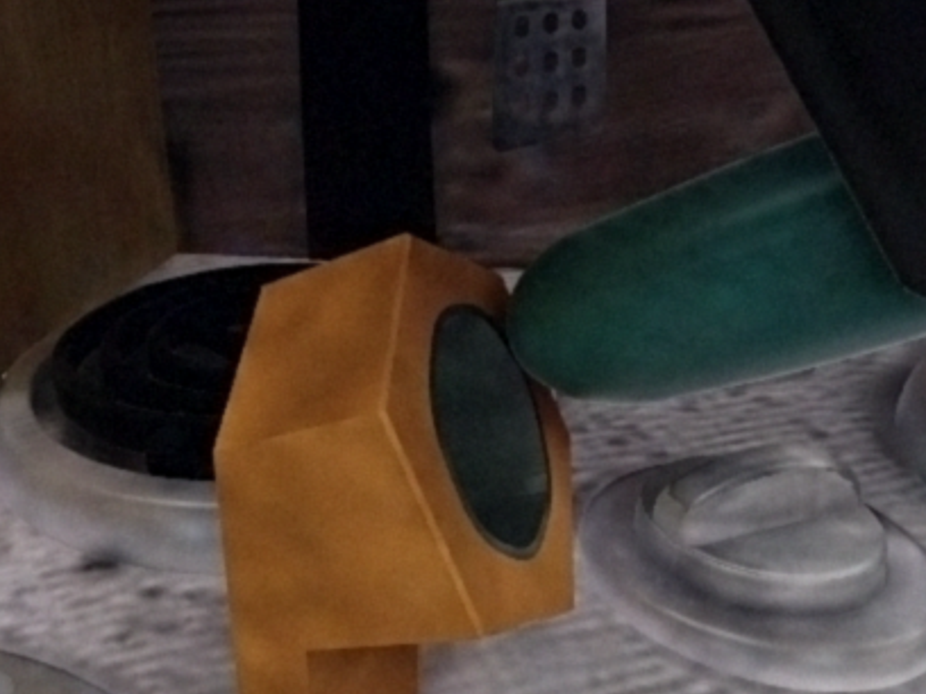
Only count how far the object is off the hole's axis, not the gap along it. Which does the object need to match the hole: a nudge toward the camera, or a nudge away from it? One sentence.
It needs a nudge toward the camera.
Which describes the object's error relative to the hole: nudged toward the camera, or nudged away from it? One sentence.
It's nudged away from the camera.
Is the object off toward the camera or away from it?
away
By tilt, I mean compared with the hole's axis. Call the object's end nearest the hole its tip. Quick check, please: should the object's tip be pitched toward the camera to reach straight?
Yes
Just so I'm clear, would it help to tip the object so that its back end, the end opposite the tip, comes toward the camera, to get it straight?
No
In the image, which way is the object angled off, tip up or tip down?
Tip down
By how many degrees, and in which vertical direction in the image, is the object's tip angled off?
3° down
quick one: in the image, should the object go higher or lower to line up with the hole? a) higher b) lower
b
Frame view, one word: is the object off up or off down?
up
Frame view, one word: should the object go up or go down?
down
